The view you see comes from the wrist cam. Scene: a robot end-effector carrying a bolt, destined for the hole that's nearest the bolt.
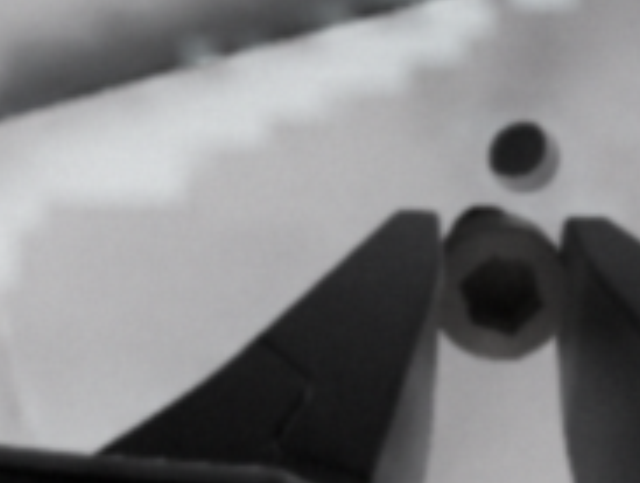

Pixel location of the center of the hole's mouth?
(524, 156)
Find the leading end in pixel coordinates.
(483, 240)
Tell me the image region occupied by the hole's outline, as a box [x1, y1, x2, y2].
[489, 121, 559, 191]
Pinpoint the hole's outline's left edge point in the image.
(488, 156)
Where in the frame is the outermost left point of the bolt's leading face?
(447, 240)
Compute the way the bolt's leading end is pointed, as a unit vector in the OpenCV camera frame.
[0.01, -0.04, 1.00]
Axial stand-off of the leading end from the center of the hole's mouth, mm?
Can't tell exactly when looking along the axis: roughly 5 to 20 mm. A look from the side would settle it.
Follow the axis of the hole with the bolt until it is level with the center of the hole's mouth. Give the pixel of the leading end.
(475, 218)
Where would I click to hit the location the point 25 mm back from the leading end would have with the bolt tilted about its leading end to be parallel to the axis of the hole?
(502, 289)
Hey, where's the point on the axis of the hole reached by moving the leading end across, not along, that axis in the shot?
(538, 171)
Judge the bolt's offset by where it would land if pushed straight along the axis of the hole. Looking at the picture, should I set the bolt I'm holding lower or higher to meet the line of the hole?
higher
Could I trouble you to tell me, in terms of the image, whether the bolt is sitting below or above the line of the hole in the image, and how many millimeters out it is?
Below, 7.9 mm
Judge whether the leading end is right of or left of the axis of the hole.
Left
